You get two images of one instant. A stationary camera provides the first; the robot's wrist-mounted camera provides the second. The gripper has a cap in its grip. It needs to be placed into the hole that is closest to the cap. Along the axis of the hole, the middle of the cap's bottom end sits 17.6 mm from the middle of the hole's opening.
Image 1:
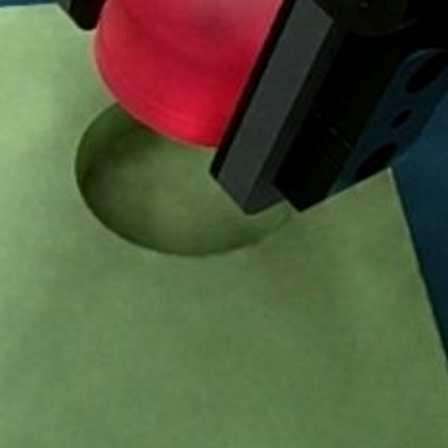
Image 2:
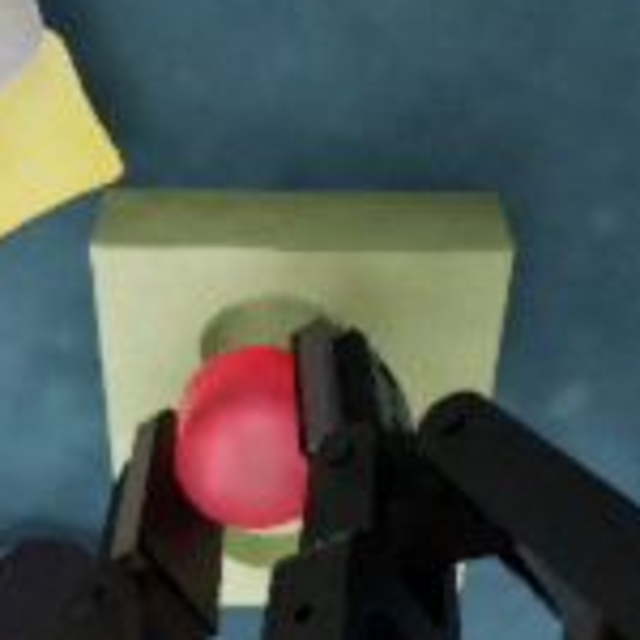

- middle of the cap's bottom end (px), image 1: (202, 63)
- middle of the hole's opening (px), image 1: (186, 164)
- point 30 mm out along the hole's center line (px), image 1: (187, 15)
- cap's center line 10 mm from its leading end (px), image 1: (221, 12)
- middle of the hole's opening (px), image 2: (274, 351)
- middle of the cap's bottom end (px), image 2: (257, 412)
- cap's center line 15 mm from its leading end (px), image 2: (257, 465)
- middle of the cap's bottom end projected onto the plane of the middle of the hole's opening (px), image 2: (259, 343)
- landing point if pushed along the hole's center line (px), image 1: (200, 147)

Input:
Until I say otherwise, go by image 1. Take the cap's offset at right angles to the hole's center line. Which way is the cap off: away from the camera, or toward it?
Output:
away

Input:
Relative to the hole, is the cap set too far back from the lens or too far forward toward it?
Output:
Too far back from the lens, 3 mm.

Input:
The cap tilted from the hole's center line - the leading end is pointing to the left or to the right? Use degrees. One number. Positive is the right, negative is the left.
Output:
-14

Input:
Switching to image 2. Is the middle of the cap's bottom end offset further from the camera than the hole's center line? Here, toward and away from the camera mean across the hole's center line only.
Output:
no

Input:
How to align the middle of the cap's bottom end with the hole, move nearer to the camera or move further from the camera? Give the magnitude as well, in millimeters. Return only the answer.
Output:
further, 2 mm
